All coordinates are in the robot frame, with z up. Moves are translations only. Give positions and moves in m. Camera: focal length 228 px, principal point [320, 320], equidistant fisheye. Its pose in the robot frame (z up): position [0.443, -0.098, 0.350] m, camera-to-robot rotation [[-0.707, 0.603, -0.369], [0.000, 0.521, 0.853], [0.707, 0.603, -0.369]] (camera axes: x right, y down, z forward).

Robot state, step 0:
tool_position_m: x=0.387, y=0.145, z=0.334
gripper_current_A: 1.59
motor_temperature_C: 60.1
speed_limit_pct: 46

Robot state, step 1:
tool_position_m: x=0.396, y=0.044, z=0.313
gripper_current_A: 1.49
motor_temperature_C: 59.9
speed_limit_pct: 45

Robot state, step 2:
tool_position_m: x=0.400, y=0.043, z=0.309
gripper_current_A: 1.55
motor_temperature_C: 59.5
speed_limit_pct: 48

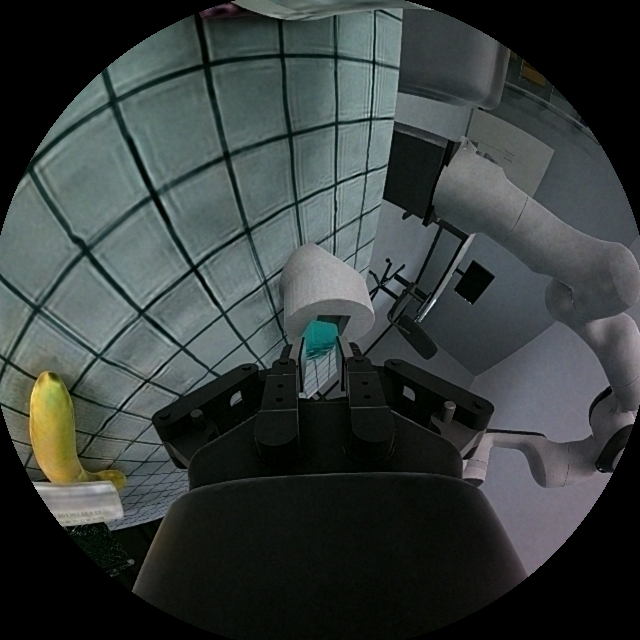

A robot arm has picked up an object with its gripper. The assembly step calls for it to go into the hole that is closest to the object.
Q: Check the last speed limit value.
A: 48%

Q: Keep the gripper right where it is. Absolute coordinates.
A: x=0.400, y=0.043, z=0.309

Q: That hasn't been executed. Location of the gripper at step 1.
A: x=0.396, y=0.044, z=0.313
